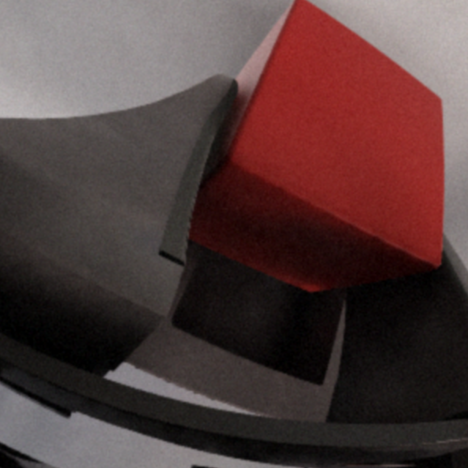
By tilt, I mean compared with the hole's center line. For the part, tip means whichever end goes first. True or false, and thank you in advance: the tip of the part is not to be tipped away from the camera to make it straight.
True
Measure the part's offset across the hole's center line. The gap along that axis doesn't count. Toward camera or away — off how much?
8.7 mm away from the camera.
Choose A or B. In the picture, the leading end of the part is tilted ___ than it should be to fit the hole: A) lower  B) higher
B
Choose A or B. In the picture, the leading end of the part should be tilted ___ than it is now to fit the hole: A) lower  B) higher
A
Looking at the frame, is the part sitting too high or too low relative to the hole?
Too high
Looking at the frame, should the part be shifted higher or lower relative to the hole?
Lower
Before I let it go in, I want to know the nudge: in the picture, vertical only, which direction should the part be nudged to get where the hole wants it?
Down
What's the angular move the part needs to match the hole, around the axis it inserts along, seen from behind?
4 degrees clockwise
